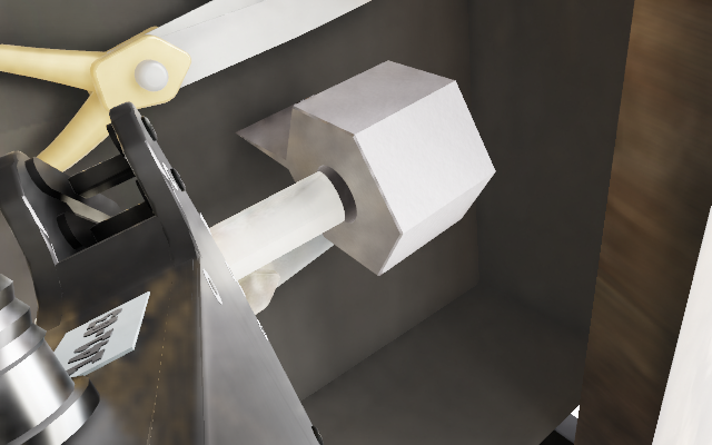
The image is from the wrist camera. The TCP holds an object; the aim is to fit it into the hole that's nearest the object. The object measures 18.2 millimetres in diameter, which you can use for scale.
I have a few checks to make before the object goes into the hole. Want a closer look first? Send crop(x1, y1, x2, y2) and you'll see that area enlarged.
crop(200, 100, 410, 310)
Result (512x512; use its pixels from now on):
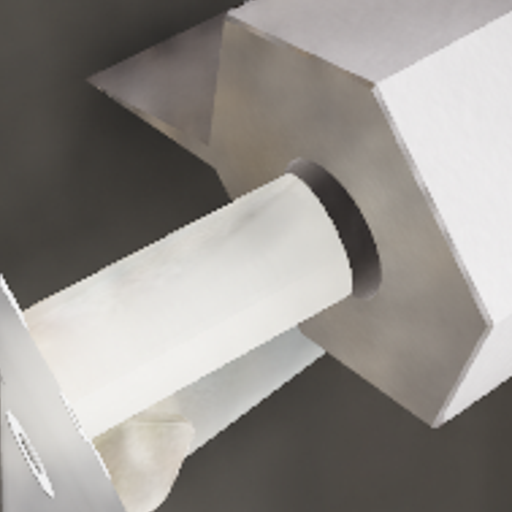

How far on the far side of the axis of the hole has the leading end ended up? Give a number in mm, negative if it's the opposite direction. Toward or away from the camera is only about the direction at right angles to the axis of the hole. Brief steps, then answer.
Leading end at [318, 234], hole at [331, 229]
Gap along the axis ≈ 1.6 mm
Pushed straight in, it lands at [327, 228]
Its miss has a component of 2.5 px farther from the camera
Scale that way ≈ 3.13 px/mm
Offset = 2.5 / 3.13 = 0.8 mm
Final answer: +0.8

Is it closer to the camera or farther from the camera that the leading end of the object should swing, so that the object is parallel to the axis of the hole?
farther

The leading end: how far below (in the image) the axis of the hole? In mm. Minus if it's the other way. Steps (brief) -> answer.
Leading end at [318, 234], hole at [331, 229]
Gap along the axis ≈ 1.6 mm
Pushed straight in, it lands at [327, 228]
Its miss has a component of 2.6 px up in the image
Scale that way ≈ 7.42 px/mm
Offset = 2.6 / 7.42 = 0.4 mm
Final answer: -0.4

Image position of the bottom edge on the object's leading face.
[350, 294]

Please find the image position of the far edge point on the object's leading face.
[304, 243]

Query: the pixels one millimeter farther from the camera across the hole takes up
3.1

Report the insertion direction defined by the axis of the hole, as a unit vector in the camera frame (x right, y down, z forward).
[0.77, -0.48, 0.43]

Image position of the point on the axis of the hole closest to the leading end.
[321, 235]
